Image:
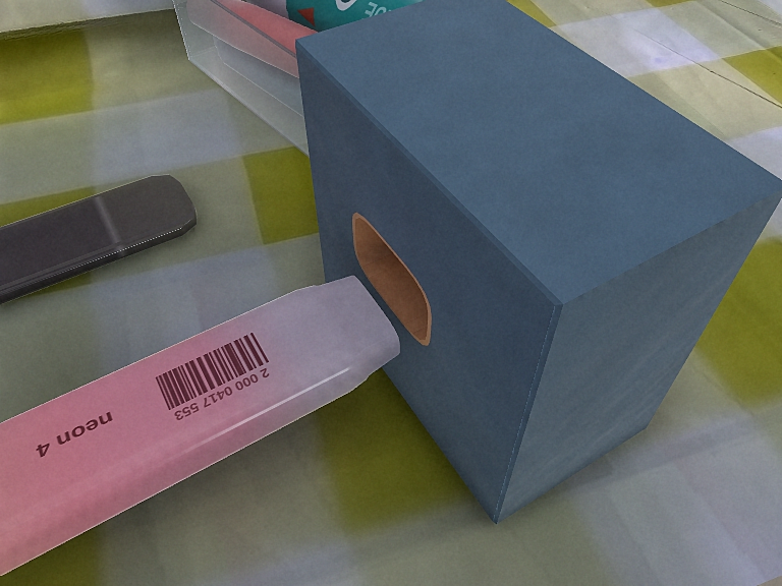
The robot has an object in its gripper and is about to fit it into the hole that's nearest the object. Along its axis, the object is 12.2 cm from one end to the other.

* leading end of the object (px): (375,313)
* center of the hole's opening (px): (389,278)
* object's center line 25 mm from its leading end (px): (271,364)
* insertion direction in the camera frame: [0.85, -0.40, 0.33]
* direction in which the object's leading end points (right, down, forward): [0.86, -0.41, 0.30]
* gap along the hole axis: 6.9 mm
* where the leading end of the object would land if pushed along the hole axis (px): (402,301)
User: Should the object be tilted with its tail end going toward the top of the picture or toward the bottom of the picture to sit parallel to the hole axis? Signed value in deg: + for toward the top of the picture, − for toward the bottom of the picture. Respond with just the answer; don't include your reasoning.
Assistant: 0.6
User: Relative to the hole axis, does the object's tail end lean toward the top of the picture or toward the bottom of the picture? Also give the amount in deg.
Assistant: 0.6° down
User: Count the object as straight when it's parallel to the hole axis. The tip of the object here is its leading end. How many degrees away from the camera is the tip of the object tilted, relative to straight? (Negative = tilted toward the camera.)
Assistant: -2.1°
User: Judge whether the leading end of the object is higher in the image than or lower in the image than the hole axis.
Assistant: lower
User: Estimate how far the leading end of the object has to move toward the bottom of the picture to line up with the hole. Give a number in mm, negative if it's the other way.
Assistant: -5.9
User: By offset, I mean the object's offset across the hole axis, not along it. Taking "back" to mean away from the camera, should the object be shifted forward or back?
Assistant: back
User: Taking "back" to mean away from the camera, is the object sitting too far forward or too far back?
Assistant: too far forward
